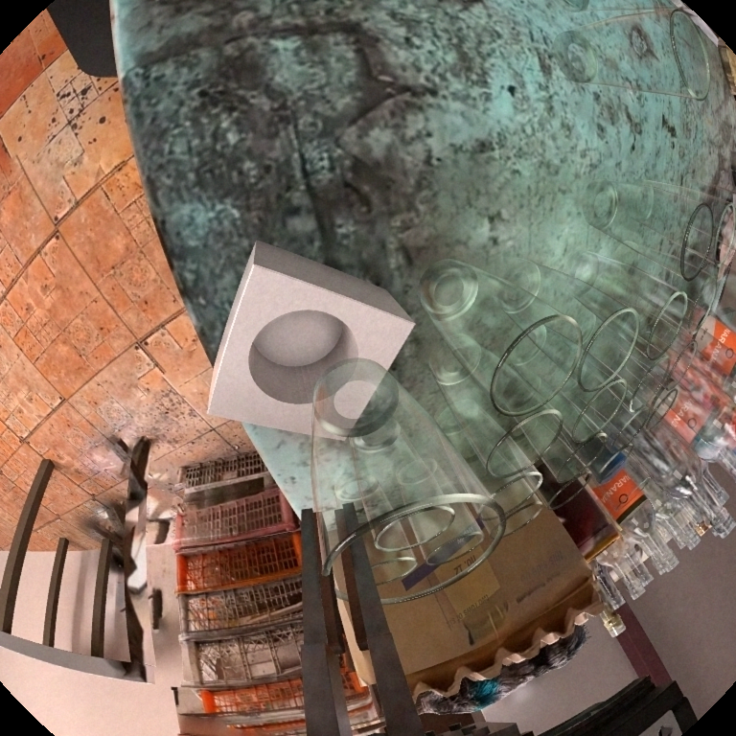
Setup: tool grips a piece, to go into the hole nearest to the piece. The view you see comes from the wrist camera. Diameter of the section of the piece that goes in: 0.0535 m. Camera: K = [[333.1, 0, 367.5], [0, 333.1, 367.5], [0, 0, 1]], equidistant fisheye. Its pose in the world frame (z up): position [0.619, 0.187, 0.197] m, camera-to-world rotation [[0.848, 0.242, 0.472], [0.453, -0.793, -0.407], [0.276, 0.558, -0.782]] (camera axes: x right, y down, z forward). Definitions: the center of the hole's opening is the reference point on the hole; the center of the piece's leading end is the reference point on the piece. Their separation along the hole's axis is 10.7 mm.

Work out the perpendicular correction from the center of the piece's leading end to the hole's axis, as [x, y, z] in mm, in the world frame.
[-30.7, 6.5, 0.0]
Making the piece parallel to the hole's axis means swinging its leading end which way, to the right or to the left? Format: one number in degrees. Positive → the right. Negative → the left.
-1
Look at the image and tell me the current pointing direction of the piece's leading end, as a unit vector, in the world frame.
[0.11, -0.12, -0.99]
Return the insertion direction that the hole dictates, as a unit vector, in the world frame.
[0.00, 0.00, -1.00]
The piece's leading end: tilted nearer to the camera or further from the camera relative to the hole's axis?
Further
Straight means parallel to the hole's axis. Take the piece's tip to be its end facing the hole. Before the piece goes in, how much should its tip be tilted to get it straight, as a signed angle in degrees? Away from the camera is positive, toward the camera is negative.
-9°
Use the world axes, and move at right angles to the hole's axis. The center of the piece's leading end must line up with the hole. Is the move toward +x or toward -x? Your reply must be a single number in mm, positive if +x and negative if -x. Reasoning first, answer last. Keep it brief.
Move to the right ≈ -20.1 mm, along [0.79, 0.62, 0.00]
Move further from the camera ≈ -24.1 mm, along [0.62, -0.79, 0.00]
x: -20.1 × 0.79 + -24.1 × 0.62 = -30.8 mm
Answer: -30.8
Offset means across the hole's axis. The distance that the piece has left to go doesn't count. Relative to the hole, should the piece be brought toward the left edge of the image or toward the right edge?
It should be brought toward the left edge.
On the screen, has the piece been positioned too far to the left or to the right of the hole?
It has been positioned too far to the right.
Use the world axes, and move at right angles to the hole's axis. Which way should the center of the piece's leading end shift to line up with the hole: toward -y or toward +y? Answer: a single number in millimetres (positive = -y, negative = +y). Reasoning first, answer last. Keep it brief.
Move to the right ≈ -20.1 mm, along [0.79, 0.62, 0.00]
Move further from the camera ≈ -24.1 mm, along [0.62, -0.79, 0.00]
y: -20.1 × 0.62 + -24.1 × -0.79 = 6.6 mm
Answer: -6.6
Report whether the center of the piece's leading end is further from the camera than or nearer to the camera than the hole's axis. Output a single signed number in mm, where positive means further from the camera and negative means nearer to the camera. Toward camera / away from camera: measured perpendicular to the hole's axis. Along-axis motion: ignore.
24.1
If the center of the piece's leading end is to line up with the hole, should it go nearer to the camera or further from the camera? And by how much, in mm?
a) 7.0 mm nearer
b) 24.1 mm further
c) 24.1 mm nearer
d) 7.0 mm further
c
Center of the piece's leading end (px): [354, 395]
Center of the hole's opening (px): [304, 361]
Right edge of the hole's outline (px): [357, 344]
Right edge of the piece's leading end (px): [392, 382]
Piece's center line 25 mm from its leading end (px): [364, 420]
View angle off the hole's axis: 34°
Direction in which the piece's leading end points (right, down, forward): [-0.23, -0.43, 0.87]
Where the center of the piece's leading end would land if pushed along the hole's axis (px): [349, 383]
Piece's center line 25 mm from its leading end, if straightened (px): [366, 426]
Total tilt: 9°
